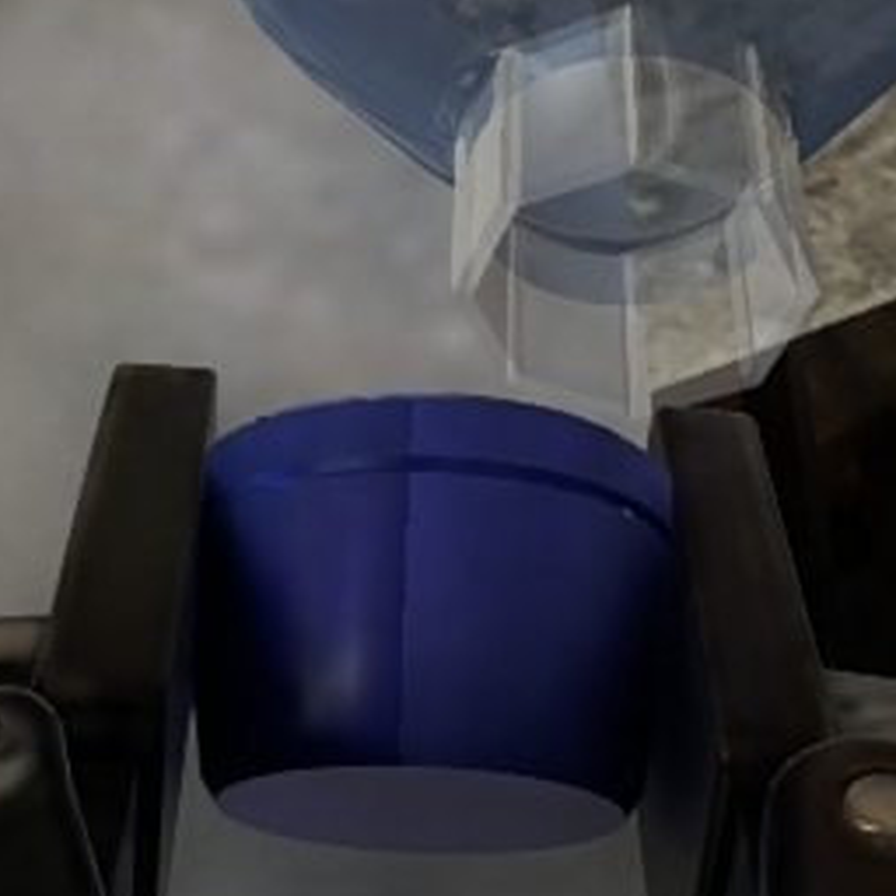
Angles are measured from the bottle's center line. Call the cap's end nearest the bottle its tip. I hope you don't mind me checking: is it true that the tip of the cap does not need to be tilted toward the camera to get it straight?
Yes
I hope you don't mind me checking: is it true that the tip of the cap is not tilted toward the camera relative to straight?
No
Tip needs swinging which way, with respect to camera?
Away from the camera.
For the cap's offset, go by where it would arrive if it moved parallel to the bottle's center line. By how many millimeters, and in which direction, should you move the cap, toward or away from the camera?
3 mm toward the camera
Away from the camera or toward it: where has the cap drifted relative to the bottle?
Away from it
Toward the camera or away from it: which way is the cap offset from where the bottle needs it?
Away
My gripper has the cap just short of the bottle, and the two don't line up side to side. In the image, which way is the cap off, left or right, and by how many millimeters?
Left, 14 mm
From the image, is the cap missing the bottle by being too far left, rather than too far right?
Yes
